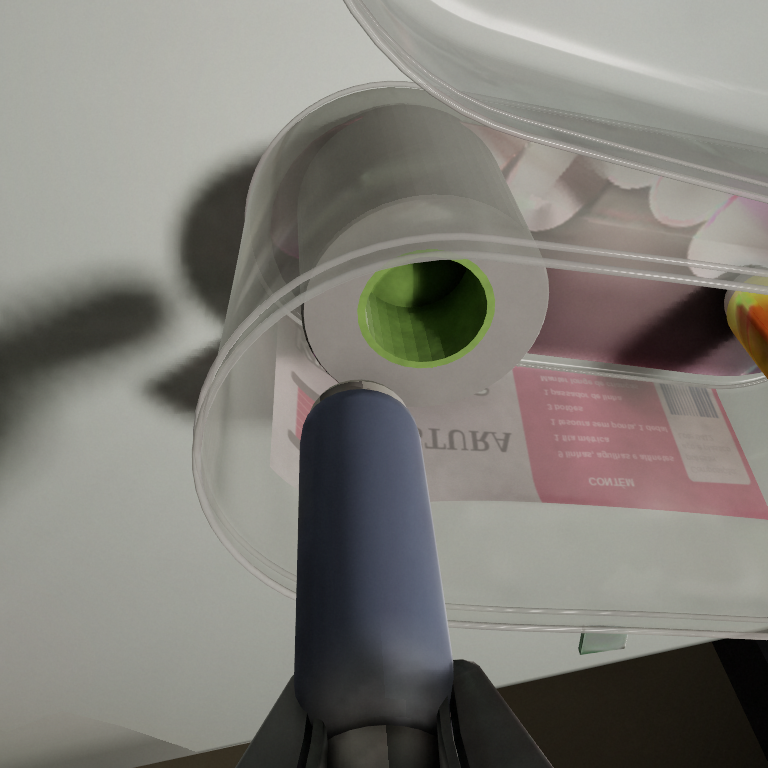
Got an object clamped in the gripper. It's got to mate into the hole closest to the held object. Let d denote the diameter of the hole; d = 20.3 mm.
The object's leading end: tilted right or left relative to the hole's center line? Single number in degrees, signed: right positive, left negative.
0

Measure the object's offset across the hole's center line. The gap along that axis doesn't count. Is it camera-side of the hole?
No.

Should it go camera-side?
Yes.

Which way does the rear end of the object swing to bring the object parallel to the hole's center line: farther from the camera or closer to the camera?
Farther

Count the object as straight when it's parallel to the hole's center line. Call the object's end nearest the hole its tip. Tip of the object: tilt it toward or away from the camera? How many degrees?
Toward, 3°

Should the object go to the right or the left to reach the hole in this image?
The right

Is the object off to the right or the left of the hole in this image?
The left
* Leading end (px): [358, 419]
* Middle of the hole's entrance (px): [426, 311]
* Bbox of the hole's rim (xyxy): [365, 257, 487, 361]
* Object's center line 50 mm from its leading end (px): [386, 722]

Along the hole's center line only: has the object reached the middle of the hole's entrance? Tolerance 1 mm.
No
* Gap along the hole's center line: 22 mm
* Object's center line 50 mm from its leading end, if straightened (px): [394, 737]
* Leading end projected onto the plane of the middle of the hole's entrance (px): [349, 334]
